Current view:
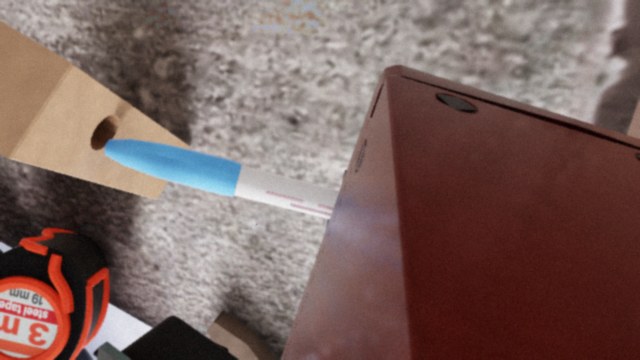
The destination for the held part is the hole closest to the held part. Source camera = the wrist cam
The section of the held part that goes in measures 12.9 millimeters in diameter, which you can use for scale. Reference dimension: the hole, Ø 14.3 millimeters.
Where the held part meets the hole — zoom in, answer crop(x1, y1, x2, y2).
crop(50, 50, 260, 260)
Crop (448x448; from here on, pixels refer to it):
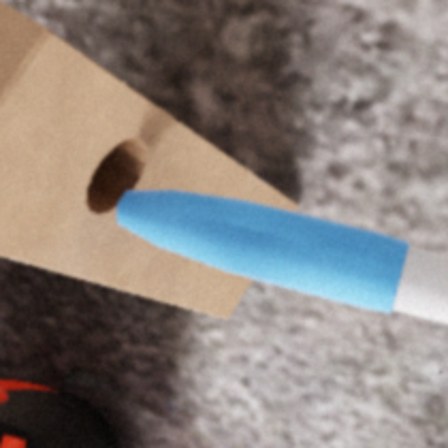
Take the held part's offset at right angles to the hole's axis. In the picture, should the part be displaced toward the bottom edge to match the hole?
No
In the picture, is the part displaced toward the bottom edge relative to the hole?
Yes
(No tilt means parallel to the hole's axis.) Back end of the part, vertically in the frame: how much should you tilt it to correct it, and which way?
17°, down
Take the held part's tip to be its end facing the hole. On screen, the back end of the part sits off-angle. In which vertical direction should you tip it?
Down
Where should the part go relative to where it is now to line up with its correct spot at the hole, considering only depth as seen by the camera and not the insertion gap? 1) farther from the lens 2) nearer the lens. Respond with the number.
2
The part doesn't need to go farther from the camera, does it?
No, it doesn't.
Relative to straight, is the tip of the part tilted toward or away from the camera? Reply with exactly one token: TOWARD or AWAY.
TOWARD
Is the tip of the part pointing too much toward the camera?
Yes
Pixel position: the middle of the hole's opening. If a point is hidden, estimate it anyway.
[117, 175]
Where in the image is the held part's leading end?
[116, 205]
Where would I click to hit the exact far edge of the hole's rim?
[135, 187]
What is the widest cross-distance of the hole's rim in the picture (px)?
87 px
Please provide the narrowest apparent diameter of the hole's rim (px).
42 px
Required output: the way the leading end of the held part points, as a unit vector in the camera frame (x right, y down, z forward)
[-0.96, -0.25, -0.12]
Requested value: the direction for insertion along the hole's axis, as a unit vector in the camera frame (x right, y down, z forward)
[-0.86, -0.50, 0.10]
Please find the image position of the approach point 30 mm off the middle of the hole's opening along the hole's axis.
[268, 266]
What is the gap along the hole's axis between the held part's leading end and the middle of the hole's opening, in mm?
1.7 mm
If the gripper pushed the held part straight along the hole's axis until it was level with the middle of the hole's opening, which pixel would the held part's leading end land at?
[108, 200]
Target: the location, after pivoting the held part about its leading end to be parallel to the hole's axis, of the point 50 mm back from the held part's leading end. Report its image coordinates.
[368, 358]
